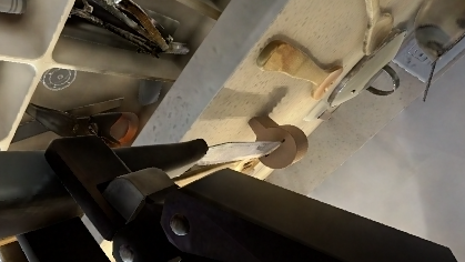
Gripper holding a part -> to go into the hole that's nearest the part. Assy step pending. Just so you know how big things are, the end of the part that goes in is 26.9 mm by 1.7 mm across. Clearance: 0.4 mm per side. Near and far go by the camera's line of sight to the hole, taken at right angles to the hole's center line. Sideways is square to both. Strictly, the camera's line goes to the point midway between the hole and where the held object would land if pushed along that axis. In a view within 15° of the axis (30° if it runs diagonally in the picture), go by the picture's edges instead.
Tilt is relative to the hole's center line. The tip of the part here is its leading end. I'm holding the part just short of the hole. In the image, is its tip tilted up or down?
Down
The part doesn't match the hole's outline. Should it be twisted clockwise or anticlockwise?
anticlockwise
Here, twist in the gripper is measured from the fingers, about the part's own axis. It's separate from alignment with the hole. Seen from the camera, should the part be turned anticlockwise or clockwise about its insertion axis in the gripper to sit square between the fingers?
Anticlockwise
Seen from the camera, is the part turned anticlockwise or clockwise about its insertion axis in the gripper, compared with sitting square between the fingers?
Clockwise
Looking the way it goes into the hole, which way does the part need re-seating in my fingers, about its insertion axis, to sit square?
Counterclockwise
